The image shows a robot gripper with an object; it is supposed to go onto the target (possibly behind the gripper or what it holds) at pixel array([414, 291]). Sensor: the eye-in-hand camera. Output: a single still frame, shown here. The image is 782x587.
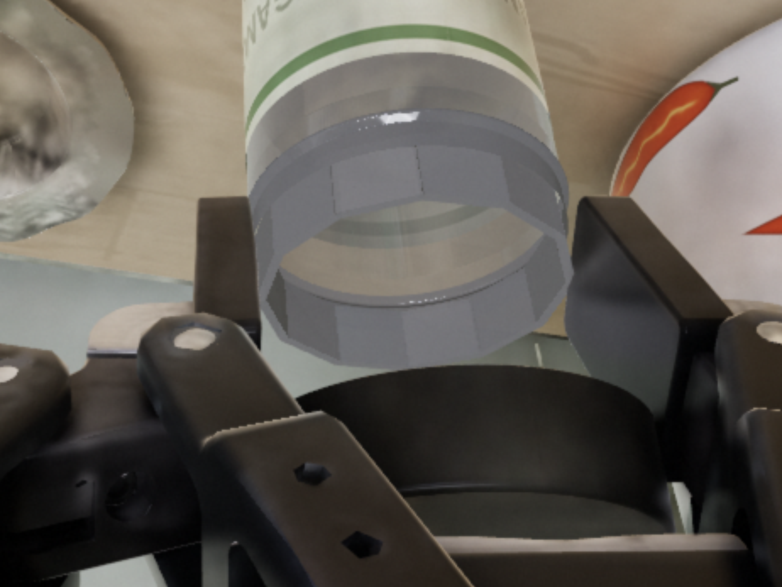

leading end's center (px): (442, 447)
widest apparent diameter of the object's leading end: 416 px
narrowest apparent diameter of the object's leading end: 145 px
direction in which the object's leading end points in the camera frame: [-0.02, -0.84, 0.55]
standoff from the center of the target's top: 26.7 mm
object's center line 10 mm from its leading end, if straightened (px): (454, 525)
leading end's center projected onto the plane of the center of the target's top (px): (416, 268)

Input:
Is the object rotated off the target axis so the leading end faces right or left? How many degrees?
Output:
1 degree right

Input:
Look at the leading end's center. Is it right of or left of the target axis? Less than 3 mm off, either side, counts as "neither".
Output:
neither

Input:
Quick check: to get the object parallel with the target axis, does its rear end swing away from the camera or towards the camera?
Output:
towards

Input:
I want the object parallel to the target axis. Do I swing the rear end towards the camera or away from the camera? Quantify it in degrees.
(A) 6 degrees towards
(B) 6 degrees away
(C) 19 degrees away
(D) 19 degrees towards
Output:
A

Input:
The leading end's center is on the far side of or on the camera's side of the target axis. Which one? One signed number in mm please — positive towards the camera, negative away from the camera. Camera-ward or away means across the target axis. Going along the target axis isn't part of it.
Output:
5.9
